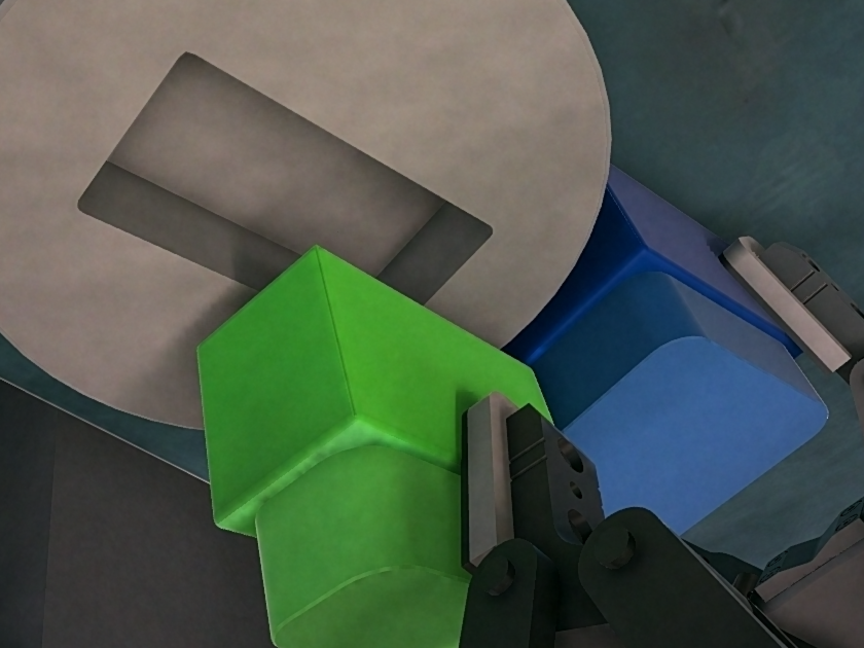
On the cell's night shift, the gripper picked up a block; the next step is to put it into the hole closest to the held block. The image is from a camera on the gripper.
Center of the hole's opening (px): [299, 220]
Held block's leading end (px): [377, 358]
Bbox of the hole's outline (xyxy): [72, 46, 497, 346]
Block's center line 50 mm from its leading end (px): [439, 595]
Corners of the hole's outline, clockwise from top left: [184, 46], [497, 230], [383, 346], [72, 209]
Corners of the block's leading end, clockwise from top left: [191, 347], [315, 239], [534, 367], [422, 445]
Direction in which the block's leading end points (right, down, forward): [-0.23, -0.74, 0.63]
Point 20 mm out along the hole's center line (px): [316, 296]
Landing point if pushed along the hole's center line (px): [372, 338]
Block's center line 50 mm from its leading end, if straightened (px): [436, 581]
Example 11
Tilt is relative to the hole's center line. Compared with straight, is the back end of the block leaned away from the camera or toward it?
Away from the camera
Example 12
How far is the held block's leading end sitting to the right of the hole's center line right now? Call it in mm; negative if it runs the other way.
7.8
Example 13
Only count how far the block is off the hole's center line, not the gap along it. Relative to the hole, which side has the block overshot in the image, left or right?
Right
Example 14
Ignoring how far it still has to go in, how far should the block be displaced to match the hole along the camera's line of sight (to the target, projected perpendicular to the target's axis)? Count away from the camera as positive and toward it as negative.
-33.1 mm
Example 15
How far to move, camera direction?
33.1 mm toward the camera.
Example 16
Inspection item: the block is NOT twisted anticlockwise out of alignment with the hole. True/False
True
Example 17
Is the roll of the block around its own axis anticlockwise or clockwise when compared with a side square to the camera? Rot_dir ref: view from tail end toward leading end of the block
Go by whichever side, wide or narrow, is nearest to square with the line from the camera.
Anticlockwise
